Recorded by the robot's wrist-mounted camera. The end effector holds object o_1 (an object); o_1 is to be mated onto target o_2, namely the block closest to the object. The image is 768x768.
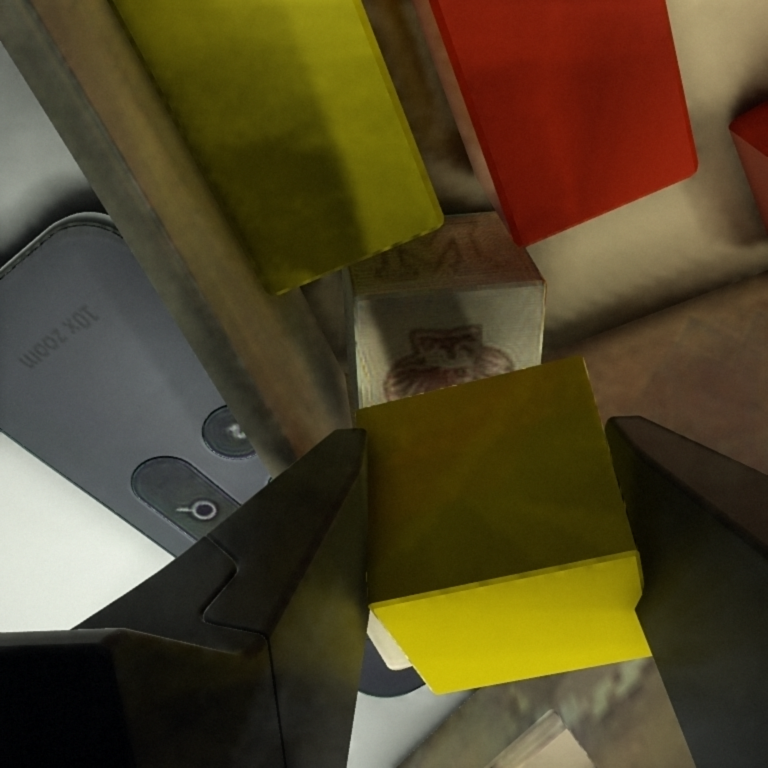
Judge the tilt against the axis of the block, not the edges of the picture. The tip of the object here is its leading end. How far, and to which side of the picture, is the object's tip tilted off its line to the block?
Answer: 7° to the right
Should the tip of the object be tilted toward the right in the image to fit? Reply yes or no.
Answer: no
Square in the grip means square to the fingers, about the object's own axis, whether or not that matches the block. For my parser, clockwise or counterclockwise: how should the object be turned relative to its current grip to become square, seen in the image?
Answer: clockwise
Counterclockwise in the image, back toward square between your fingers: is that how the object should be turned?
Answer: No
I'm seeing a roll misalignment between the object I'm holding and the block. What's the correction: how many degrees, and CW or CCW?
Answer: 17° CW
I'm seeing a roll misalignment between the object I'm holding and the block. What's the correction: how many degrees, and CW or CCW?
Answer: 17° CW
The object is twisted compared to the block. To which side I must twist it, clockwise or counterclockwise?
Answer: Clockwise
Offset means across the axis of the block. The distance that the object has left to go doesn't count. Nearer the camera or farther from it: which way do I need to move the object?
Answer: Farther from it.
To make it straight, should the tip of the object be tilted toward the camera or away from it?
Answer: The tip should be tilted 15° away from the camera.
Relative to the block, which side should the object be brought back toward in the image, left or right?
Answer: Left
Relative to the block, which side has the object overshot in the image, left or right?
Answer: Right
